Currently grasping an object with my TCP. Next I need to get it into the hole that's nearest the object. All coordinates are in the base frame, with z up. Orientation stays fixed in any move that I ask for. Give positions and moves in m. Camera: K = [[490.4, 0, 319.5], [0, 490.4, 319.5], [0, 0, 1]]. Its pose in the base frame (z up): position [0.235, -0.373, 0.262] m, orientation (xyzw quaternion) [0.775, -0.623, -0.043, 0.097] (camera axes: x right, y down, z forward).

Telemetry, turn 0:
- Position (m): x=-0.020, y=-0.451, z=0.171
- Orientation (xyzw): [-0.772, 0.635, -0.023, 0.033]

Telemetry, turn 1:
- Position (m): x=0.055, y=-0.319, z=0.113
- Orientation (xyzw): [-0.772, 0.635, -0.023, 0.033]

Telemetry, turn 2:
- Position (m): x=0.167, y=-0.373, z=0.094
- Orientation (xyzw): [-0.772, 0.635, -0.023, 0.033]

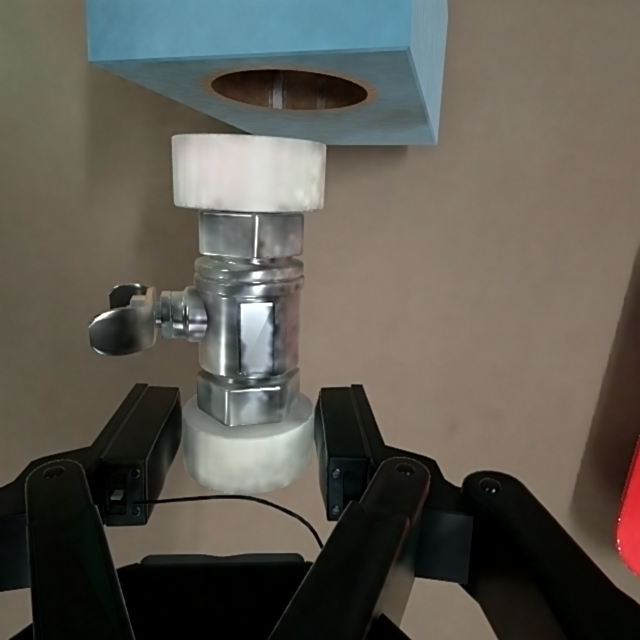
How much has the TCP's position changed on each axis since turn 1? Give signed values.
x=0.112, y=-0.054, z=-0.019
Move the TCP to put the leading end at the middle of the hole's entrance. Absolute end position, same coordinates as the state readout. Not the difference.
x=0.183, y=-0.381, z=0.090
